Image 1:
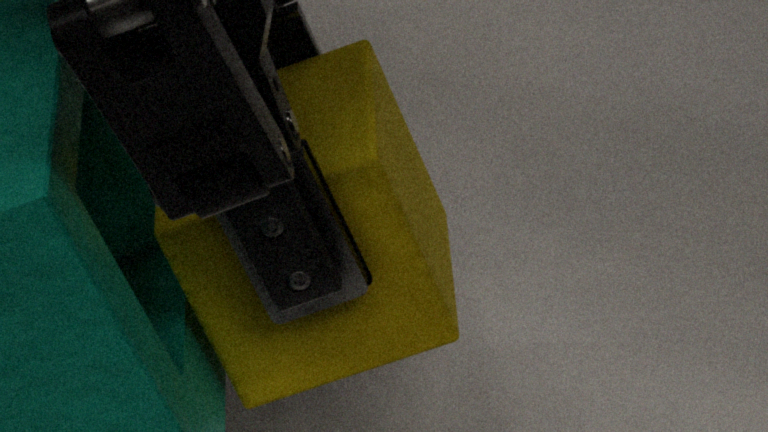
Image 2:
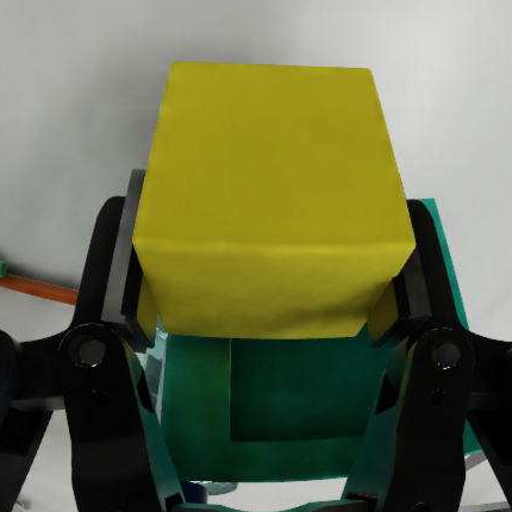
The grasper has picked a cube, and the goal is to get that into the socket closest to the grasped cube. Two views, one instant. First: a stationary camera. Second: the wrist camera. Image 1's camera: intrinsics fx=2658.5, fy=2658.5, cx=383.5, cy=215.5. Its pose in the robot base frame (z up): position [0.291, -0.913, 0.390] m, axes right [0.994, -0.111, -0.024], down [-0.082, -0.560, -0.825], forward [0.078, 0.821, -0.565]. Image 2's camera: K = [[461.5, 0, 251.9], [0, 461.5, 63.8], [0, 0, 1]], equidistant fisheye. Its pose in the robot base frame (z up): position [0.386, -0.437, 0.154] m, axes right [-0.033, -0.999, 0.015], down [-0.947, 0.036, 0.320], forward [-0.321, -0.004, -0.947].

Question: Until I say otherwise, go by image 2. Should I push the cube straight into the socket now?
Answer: No. Shift the cube 24.1 mm right and 19.8 mm towards the camera. Then guide it straight in.
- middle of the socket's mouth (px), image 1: [134, 215]
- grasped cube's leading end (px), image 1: [201, 259]
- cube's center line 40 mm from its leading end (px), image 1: [372, 200]
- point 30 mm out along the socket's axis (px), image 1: [267, 167]
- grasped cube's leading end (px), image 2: [261, 256]
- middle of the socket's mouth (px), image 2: [326, 346]
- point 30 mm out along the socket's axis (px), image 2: [351, 307]
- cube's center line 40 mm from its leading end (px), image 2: [271, 169]
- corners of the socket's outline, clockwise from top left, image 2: [231, 263], [400, 259], [430, 424], [228, 441]
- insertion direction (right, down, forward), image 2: [-0.04, 0.78, 0.63]
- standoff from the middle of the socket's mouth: 3.1 mm
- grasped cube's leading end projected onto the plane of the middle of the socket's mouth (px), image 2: [261, 261]
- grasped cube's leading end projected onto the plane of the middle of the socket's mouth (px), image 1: [188, 264]
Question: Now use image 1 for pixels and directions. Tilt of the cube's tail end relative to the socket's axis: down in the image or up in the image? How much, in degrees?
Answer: down, 1 degree
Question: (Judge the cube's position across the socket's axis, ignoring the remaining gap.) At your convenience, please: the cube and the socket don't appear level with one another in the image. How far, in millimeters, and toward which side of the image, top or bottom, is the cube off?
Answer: Toward the bottom, 13.5 mm
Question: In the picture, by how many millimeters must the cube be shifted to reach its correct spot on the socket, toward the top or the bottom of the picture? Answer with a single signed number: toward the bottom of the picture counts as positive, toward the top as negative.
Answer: -13.5 mm
